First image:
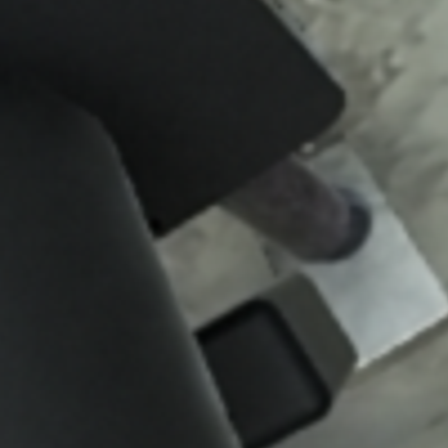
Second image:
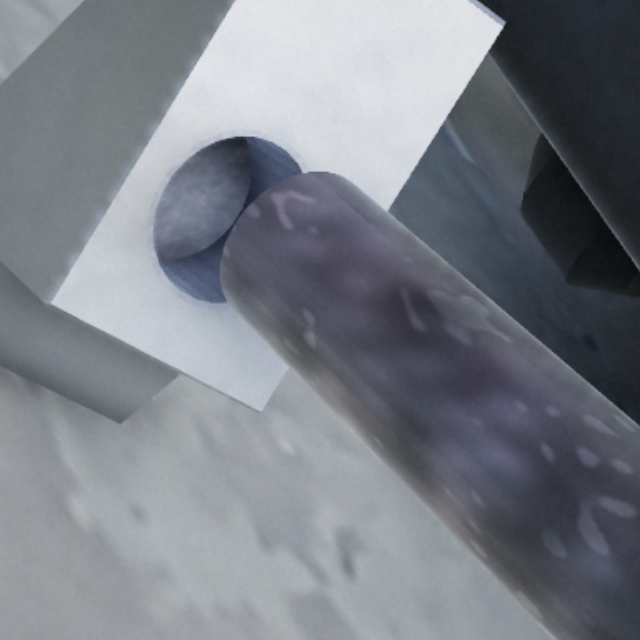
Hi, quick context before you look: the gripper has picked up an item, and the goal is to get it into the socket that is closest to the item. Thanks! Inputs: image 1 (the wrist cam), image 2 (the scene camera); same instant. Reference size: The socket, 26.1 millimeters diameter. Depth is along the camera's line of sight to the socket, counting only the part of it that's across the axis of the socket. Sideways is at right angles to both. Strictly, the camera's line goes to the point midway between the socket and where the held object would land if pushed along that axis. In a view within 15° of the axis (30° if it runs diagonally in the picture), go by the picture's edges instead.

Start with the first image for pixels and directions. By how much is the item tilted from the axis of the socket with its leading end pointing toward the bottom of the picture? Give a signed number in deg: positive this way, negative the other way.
3

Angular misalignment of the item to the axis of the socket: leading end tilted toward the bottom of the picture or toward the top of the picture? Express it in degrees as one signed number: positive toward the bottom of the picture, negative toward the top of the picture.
3

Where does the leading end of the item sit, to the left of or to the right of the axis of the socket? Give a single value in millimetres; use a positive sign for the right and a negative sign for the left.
-3.6

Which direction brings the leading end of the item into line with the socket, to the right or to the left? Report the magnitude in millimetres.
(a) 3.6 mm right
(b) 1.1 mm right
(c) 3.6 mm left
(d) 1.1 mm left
a

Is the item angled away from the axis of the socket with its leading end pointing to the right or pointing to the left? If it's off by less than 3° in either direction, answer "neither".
right

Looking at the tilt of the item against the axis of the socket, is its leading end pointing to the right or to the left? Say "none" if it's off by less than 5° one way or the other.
right

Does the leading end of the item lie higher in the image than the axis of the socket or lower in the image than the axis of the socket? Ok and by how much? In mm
lower, 3.2 mm

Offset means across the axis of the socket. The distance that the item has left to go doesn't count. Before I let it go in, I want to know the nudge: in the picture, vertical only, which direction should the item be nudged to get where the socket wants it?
Up
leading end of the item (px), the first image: [314, 225]
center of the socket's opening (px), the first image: [330, 223]
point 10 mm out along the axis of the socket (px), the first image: [324, 214]
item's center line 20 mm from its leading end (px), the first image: [290, 206]
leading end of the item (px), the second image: [294, 247]
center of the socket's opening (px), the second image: [233, 220]
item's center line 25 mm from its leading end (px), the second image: [385, 333]
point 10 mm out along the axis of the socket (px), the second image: [263, 242]
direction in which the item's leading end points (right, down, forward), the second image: [-0.46, -0.52, 0.72]
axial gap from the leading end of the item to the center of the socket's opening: 10.5 mm
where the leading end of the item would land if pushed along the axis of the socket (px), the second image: [261, 224]
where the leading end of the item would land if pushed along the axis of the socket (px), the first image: [320, 234]
